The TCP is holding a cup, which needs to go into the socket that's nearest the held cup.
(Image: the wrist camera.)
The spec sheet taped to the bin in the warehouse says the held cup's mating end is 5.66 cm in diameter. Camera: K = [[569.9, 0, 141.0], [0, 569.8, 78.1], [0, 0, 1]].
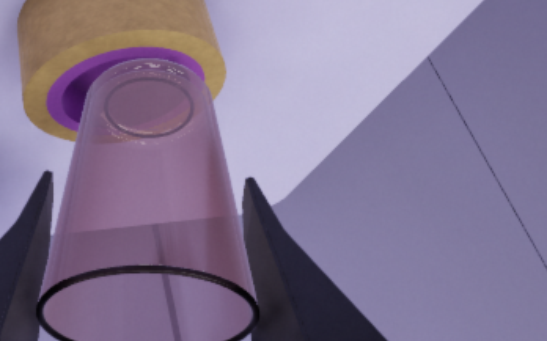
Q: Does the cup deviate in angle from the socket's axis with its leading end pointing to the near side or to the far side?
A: far side
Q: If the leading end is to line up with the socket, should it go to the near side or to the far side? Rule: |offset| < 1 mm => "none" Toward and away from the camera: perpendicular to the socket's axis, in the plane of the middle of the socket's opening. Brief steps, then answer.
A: Leading end at (149, 98), socket at (126, 95)
Gap along the axis ≈ 7.3 mm
Pushed straight in, it lands at (146, 84)
Its miss has a component of 6.7 px to the near side
Scale that way ≈ 1.19 px/mm
Offset = 6.7 / 1.19 = 5.6 mm
Final answer: far side
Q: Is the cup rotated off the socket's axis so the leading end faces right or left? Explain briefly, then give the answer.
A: Leading end at (149, 98)
50 mm back along its center line: (148, 199)
If it were straight, that would be at (173, 209)
The difference has a component of 23.0 px left
At about 2.67 px/mm, that's 23.0 / 2.67 = 8.6 mm
Its rear end leans asin(8.6 / 50) = 10° that way, so its leading end points right
Final answer: right
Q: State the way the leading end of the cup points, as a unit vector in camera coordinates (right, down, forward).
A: [0.02, -0.71, 0.70]
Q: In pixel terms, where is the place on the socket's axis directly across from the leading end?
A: (129, 109)
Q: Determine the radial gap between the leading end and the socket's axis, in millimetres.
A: 10.8
